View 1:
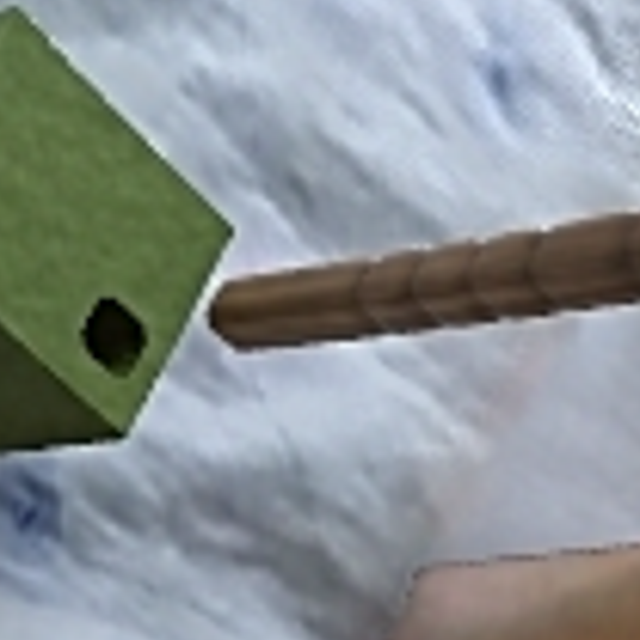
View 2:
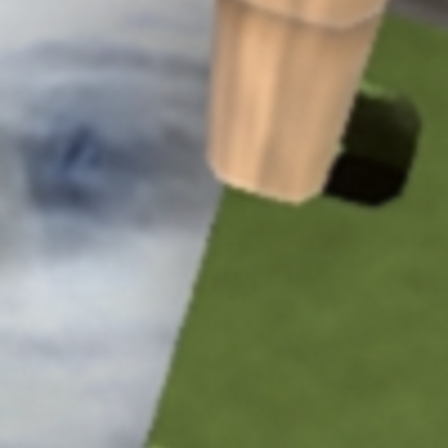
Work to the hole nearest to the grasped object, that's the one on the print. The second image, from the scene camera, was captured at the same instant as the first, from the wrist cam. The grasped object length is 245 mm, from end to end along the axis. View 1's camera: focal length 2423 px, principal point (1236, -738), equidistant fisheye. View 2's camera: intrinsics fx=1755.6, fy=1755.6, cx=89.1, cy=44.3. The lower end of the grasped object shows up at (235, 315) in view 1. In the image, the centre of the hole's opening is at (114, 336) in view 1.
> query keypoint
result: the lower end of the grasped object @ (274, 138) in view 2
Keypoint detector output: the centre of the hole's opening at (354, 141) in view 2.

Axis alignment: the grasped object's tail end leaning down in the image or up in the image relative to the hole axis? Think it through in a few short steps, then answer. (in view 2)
Leading end at (274, 138)
20 mm back along its center line: (299, 17)
If it were straight, that would be at (248, 60)
The difference has a component of 42.0 px up in the image
At about 21.33 px/mm, that's 42.0 / 21.33 = 2.0 mm
Its tail end leans asin(2.0 / 20) = 6° that way, so its leading end points down in the image
=> up

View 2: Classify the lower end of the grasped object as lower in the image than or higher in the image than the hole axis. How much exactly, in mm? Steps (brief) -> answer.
Leading end at (274, 138), hole at (354, 141)
Gap along the axis ≈ 15.3 mm
Pushed straight in, it lands at (288, 180)
Its miss has a component of 37.3 px down in the image
Scale that way ≈ 15.26 px/mm
Offset = 37.3 / 15.26 = 2.4 mm
=> 2.4 mm lower

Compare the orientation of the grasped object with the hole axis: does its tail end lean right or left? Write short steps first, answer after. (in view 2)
Leading end at (274, 138)
20 mm back along its center line: (299, 17)
If it were straight, that would be at (248, 60)
The difference has a component of 51.9 px right
At about 22.02 px/mm, that's 51.9 / 22.02 = 2.4 mm
Its tail end leans asin(2.4 / 20) = 7° that way, so its leading end points left
=> right

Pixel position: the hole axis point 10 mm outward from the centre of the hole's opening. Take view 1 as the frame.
(170, 327)

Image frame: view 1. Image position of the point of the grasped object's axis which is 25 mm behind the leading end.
(367, 297)

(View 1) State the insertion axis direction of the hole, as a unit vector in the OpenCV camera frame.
[-0.87, 0.38, 0.32]

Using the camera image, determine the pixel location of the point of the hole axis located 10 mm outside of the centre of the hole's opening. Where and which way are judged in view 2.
(351, 111)

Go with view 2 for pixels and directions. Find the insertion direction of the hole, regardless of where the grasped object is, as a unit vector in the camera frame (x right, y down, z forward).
[0.16, 0.23, 0.96]

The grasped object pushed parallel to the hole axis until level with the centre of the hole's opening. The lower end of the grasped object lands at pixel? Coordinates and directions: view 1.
(148, 331)

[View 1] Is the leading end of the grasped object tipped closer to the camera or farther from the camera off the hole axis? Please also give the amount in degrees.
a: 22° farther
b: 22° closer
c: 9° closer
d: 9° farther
d

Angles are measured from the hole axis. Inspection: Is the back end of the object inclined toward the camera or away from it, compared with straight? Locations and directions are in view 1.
The back end is inclined 9° toward the camera.
